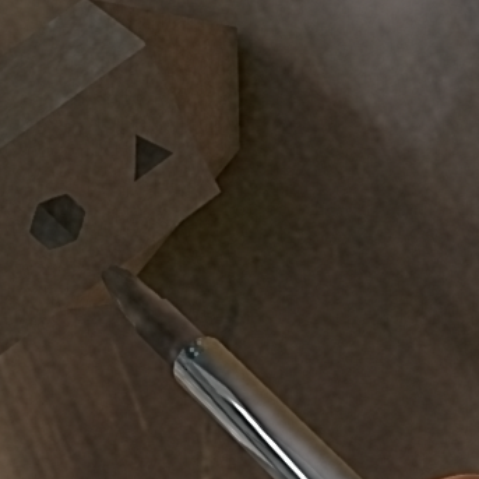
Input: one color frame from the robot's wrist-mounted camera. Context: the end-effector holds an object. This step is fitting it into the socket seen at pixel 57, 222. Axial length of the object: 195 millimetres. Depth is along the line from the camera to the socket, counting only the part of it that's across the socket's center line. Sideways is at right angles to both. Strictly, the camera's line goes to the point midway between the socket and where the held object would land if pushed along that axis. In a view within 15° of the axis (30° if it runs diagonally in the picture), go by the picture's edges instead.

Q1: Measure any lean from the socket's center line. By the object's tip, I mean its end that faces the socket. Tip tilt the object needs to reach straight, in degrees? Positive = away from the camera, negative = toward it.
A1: +6°
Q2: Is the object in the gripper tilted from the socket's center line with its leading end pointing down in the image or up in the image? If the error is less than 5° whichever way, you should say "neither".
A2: neither
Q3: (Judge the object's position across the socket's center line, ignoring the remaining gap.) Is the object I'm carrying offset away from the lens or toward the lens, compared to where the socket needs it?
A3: It's offset away from the lens.
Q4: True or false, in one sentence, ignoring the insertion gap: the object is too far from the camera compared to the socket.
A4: True, it is too far from the camera.
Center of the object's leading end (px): (107, 272)
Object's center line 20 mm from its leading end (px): (180, 343)
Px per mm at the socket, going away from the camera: 5.7
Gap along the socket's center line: 8.1 mm
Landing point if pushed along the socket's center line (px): (83, 249)
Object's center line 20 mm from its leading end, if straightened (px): (173, 335)
